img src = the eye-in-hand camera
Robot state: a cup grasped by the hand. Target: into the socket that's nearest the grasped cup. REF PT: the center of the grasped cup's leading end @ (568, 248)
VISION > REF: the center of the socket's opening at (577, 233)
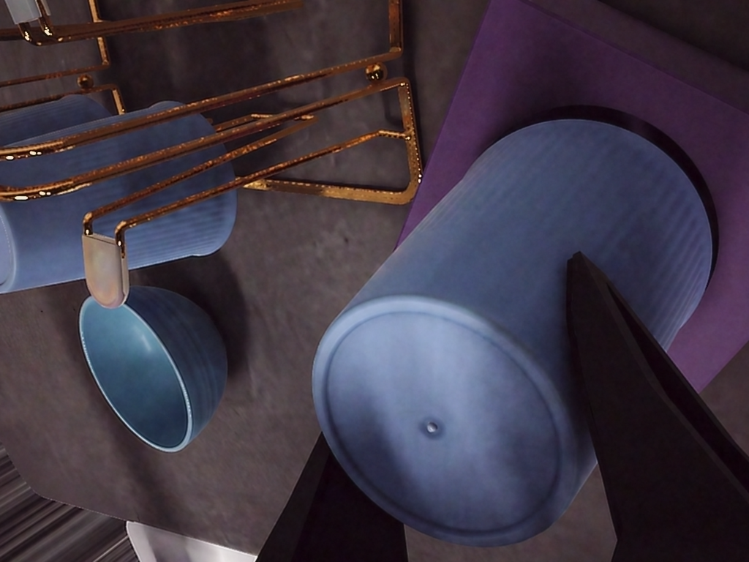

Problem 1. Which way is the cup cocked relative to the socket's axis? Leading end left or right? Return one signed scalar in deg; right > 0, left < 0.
-7

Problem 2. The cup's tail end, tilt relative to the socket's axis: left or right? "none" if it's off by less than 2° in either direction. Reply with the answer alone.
right

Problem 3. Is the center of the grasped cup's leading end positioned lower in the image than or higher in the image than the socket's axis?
lower

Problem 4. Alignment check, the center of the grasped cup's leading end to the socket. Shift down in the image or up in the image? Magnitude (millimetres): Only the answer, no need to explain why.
up, 1.6 mm

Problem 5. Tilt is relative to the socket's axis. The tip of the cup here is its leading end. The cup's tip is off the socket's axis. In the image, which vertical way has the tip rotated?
Down

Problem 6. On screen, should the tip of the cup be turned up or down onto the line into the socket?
up

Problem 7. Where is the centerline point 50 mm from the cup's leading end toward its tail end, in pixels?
(521, 309)

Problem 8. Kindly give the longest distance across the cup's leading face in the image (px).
265 px

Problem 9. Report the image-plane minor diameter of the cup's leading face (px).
241 px

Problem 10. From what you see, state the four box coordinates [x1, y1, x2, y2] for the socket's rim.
[467, 105, 718, 347]

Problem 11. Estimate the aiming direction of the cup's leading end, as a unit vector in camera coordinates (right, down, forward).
[0.49, -0.37, 0.79]

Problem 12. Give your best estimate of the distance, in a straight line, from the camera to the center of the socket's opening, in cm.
22.7 cm

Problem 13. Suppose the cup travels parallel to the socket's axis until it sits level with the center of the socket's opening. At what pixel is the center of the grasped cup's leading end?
(579, 238)

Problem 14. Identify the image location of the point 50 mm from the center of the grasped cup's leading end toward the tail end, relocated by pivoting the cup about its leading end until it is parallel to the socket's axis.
(498, 310)
